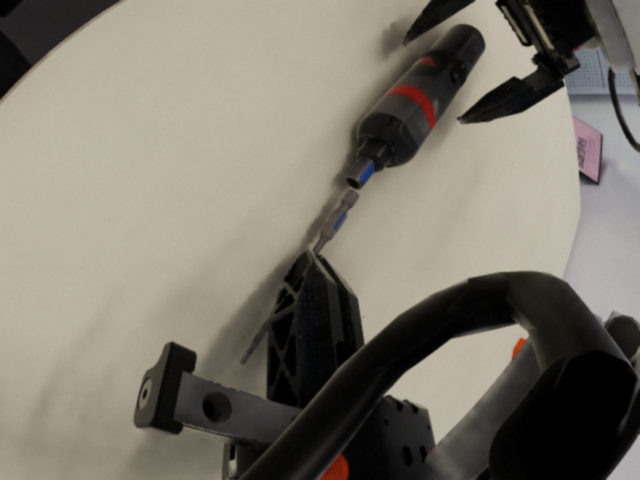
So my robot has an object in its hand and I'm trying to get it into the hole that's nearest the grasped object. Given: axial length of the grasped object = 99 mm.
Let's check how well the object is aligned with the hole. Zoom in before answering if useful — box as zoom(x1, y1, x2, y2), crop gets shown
zoom(300, 160, 400, 260)
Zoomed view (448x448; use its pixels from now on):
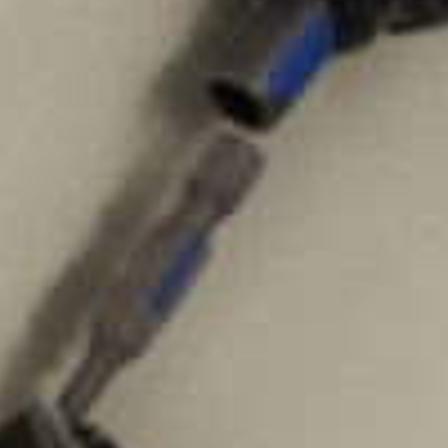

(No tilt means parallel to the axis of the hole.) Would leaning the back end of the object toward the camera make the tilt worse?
No

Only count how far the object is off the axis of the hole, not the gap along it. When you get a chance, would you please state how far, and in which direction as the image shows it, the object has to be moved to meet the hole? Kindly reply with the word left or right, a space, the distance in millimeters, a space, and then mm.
left 3.5 mm

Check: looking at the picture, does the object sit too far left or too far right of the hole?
Too far right

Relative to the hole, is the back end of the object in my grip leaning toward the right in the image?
Yes

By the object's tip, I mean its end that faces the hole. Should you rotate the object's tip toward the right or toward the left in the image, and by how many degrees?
Toward the right, 4.2°

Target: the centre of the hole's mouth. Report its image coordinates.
(235, 104)

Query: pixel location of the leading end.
(243, 145)

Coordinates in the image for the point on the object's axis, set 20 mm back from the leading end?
(145, 295)

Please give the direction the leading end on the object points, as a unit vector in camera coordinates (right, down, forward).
[0.54, -0.83, 0.14]

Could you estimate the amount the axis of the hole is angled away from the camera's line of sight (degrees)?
64.0

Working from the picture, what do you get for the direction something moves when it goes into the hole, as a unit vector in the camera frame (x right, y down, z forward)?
[0.59, -0.77, 0.23]

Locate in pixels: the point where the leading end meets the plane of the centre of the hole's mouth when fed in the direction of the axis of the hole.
(262, 121)
